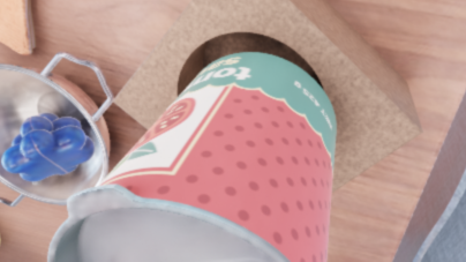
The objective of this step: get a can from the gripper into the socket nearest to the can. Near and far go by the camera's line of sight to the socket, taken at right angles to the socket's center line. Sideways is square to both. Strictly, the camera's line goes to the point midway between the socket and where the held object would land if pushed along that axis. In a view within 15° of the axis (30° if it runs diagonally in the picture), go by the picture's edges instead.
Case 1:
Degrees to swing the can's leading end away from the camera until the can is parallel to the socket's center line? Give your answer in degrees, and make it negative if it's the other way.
1
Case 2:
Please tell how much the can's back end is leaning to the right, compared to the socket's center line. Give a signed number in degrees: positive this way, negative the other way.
0
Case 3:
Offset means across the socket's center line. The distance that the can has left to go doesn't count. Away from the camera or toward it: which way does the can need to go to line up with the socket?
toward
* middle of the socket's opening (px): (250, 106)
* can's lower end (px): (259, 123)
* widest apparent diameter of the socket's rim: 154 px
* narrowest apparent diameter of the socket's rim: 130 px
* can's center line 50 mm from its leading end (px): (222, 210)
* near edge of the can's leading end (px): (289, 59)
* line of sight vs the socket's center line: 32°
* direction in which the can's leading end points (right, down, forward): [0.18, -0.46, 0.87]
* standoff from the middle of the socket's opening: 4.6 mm
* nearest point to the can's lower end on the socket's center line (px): (247, 111)
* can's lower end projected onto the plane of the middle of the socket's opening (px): (261, 117)
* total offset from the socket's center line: 7.2 mm
